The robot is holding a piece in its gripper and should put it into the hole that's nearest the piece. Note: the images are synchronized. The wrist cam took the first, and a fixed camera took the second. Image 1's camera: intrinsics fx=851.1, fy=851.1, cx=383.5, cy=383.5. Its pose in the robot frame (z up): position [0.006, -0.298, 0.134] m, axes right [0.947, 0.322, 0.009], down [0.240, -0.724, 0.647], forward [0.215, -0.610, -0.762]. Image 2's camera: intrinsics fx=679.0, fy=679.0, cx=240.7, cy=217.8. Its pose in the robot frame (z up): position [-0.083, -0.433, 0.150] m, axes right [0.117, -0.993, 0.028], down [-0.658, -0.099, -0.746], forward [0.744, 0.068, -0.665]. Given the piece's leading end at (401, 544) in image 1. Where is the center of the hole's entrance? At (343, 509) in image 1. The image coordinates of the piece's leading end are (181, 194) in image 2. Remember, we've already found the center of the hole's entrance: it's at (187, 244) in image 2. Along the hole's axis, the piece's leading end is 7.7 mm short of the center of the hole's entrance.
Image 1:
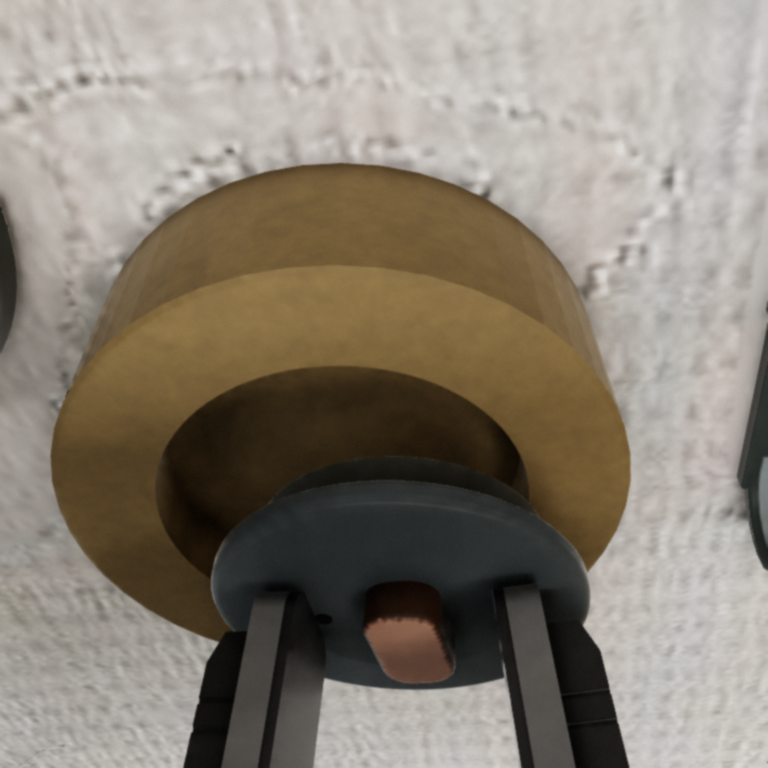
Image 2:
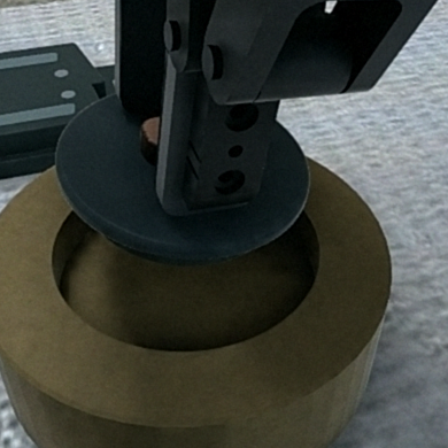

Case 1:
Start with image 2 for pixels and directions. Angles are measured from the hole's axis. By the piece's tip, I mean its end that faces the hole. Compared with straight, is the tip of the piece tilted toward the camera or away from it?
The tip is tilted 3° away from the camera.

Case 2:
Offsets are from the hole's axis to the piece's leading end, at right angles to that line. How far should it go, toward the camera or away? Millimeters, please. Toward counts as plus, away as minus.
+10.2 mm

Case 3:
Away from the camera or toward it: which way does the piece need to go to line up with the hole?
toward

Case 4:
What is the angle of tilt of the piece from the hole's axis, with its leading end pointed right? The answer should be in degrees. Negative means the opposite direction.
-7

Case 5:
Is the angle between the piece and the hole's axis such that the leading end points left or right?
Left

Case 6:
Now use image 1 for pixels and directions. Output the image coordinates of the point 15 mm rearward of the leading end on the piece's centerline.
(398, 624)

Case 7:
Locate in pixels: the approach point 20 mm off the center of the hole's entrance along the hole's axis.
(339, 604)

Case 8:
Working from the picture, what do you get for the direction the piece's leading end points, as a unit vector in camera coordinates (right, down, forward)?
[0.05, -0.73, 0.68]

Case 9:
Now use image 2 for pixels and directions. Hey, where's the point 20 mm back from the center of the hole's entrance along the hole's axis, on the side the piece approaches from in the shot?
(185, 181)

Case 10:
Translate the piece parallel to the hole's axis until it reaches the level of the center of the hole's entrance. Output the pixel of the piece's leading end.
(182, 217)

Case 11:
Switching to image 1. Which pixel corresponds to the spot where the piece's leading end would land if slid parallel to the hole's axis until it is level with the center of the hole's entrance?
(400, 510)

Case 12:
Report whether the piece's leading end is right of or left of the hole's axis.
Right

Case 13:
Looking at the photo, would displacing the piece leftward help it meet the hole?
Yes
